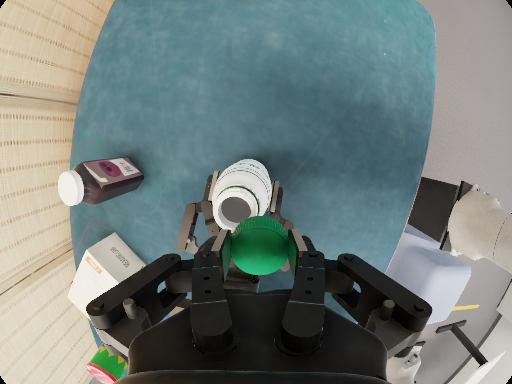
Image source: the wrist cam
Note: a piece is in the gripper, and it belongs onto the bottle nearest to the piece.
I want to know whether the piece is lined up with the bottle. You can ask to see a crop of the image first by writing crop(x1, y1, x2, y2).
crop(180, 160, 320, 300)
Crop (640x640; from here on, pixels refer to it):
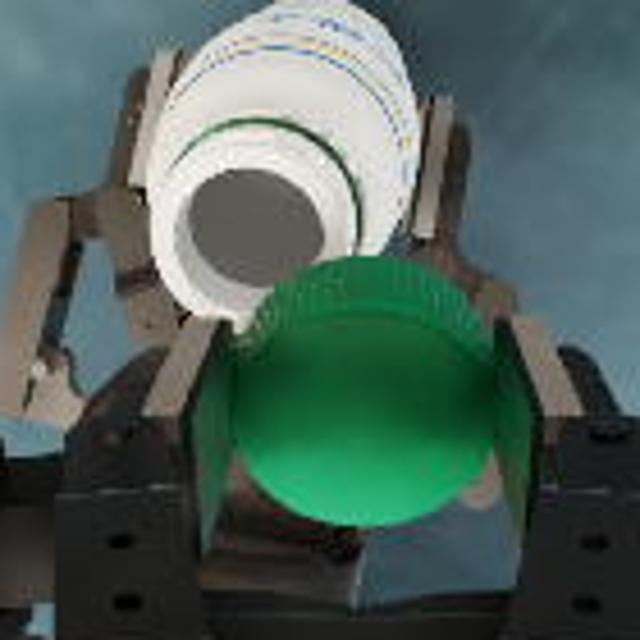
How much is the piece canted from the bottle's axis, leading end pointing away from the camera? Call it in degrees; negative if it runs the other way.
-6
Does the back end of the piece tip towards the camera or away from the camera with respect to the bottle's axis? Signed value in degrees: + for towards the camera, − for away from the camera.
-6
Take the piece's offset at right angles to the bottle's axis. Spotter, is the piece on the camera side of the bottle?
No
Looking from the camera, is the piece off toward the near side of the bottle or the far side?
Far side
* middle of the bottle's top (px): [249, 241]
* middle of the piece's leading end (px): [364, 369]
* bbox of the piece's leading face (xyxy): [237, 253, 491, 471]
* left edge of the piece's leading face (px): [238, 347]
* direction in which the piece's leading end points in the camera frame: [0.02, -0.31, 0.95]
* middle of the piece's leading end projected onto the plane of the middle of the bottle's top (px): [365, 344]
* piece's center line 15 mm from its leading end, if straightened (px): [363, 410]
